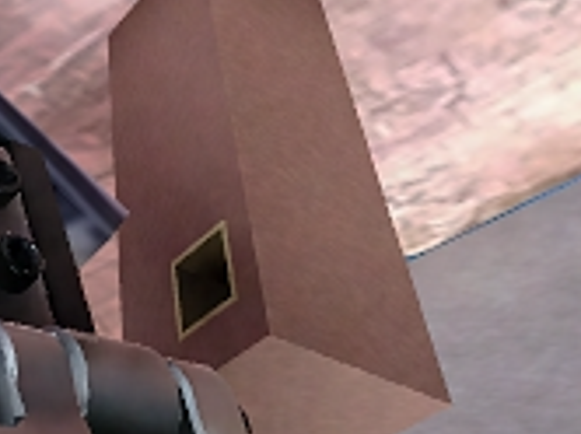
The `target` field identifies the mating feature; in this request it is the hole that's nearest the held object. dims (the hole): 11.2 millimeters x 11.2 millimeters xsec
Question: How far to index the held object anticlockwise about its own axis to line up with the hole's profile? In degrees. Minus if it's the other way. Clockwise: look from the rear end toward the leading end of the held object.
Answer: -9
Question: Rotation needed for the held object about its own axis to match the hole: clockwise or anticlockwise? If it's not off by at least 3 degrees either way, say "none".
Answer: clockwise
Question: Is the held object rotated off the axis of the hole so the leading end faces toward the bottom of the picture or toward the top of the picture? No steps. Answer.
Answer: down
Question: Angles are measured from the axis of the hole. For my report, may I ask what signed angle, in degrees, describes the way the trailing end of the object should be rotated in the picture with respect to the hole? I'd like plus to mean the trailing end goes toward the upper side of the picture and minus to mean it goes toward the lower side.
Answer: -23°
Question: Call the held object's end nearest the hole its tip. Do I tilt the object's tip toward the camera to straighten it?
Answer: No.
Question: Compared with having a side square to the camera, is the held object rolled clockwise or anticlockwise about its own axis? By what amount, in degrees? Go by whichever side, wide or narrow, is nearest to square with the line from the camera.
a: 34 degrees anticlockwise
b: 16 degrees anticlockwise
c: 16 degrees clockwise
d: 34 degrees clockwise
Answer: d
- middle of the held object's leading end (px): [103, 242]
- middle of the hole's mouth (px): [201, 279]
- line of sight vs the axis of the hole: 57 degrees
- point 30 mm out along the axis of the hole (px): [17, 207]
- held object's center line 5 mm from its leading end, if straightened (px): [72, 230]
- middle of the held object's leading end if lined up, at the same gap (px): [104, 241]
